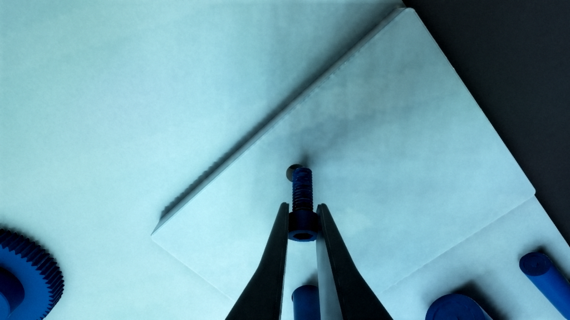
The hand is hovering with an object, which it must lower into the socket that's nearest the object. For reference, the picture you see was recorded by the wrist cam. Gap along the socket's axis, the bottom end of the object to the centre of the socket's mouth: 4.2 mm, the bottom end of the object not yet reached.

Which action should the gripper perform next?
Tilt the object's back end 6.5° right and 32.7° closer to the camera, pivoting on its leading end. Shift the object 2.6 mm left and 2.5 mm farther from the camera. Then push it straight in.
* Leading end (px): (302, 172)
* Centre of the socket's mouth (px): (296, 173)
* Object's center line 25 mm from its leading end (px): (302, 227)
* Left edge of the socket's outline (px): (286, 174)
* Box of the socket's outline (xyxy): [286, 164, 306, 182]
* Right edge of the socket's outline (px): (306, 172)
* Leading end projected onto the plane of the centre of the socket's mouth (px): (301, 167)
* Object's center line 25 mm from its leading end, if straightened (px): (306, 202)
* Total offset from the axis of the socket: 3.5 mm
